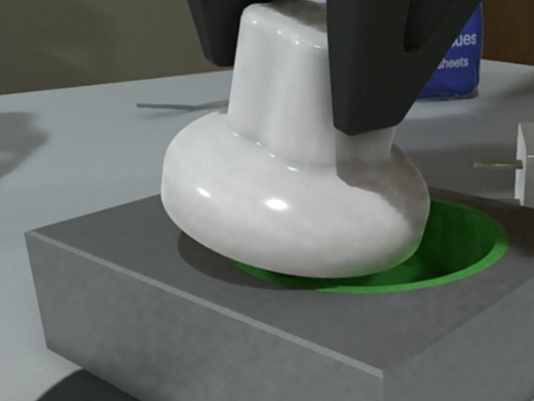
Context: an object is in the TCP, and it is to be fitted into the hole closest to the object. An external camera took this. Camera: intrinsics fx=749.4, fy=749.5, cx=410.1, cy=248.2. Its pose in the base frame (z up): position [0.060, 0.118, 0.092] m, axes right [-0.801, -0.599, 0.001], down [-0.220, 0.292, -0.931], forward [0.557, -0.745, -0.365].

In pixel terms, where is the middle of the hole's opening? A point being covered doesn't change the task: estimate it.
(367,234)
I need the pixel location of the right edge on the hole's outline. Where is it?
(493,229)
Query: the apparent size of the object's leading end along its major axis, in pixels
264 px
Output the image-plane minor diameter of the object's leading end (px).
122 px
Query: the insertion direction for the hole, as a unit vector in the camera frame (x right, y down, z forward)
[0.00, 0.93, 0.37]
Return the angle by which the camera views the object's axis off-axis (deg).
62 degrees
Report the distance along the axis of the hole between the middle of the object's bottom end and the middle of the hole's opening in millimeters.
7.3 mm
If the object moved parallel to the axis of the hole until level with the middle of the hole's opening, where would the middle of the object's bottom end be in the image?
(298,242)
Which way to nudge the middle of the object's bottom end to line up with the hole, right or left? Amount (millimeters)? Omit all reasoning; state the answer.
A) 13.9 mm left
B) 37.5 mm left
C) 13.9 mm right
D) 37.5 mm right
C
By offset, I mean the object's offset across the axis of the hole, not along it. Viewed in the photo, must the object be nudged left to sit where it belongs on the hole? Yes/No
No
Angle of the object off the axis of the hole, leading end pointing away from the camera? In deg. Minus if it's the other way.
10
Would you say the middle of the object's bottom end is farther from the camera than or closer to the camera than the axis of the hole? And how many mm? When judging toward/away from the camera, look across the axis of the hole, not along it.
closer, 3.2 mm
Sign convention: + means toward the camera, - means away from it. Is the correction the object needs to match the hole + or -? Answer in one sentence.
The correction is -.
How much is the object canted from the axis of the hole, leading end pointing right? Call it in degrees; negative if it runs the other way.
-13
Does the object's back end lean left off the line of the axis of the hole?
no
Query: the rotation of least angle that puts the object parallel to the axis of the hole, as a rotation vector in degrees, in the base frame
[-2, 16, 0]
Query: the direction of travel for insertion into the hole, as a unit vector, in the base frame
[0.00, 0.00, -1.00]
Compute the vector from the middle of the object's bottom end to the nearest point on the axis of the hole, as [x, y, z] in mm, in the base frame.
[-7.9, -11.8, 0.0]
